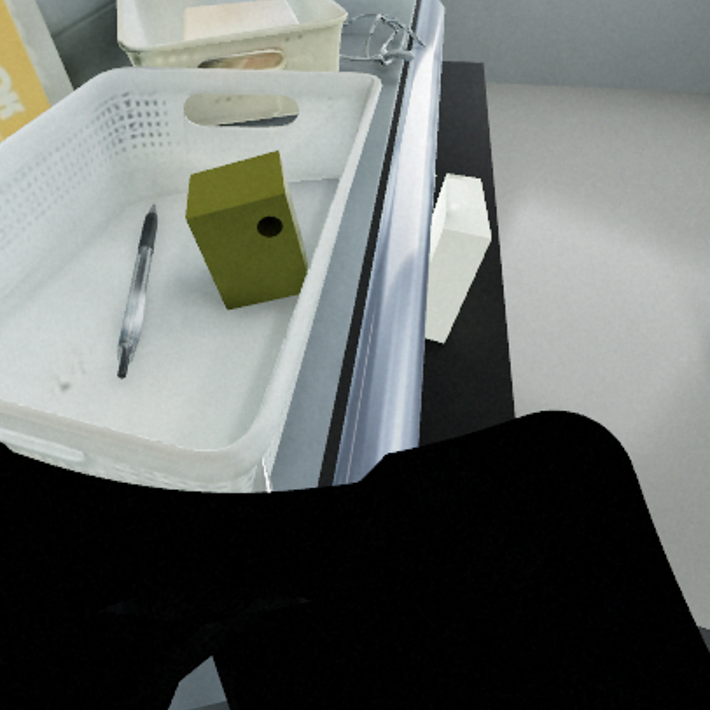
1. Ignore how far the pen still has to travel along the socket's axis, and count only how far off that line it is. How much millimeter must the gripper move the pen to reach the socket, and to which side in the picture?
9.0 mm to the right
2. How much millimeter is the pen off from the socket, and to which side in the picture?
9.0 mm to the left
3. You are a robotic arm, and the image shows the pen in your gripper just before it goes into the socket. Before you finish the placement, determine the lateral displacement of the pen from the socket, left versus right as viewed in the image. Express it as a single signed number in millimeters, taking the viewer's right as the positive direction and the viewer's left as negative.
-9.0 mm
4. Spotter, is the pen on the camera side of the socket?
Yes
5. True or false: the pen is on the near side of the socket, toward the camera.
True
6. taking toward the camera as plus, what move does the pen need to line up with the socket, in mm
-6.8 mm
